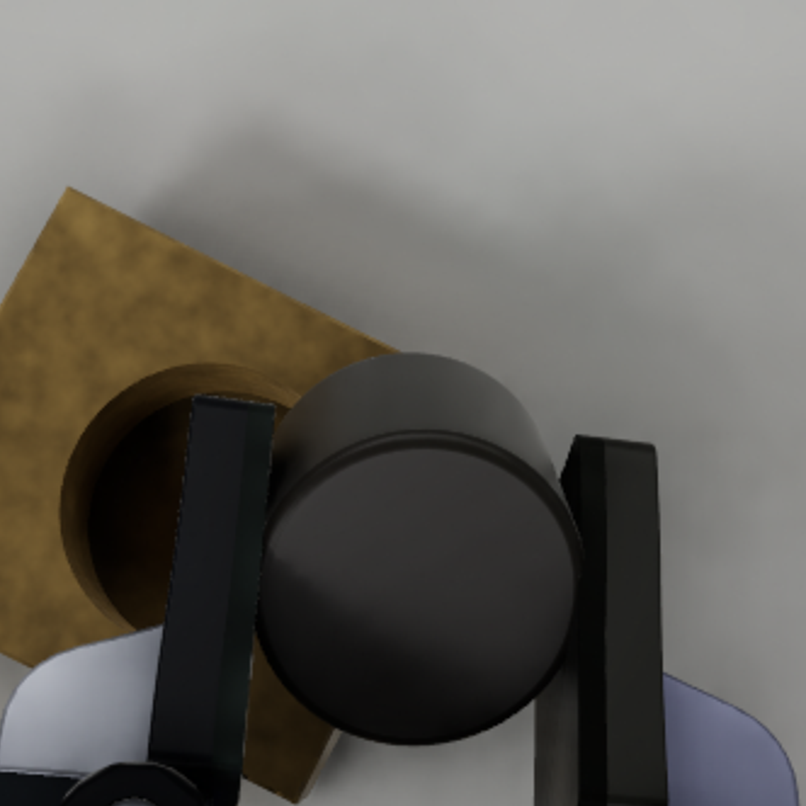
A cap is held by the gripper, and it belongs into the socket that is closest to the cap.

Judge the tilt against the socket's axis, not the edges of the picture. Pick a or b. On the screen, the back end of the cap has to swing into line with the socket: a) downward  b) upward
b
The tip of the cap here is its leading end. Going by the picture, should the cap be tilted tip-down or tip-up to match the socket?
tip-down
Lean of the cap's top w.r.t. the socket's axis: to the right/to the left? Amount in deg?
Right, 3°
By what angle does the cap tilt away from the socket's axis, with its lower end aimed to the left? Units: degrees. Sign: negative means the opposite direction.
3
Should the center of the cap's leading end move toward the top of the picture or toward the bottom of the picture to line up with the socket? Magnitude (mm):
Up, 0.5 mm
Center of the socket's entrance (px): (204,505)
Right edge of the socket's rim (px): (351,505)
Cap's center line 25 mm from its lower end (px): (420,585)
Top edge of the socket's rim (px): (208,362)
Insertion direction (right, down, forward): [-0.02, 0.16, 0.99]
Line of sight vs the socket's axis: 10°
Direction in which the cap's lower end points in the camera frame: [-0.08, -0.29, 0.95]
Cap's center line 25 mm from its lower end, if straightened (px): (405,457)
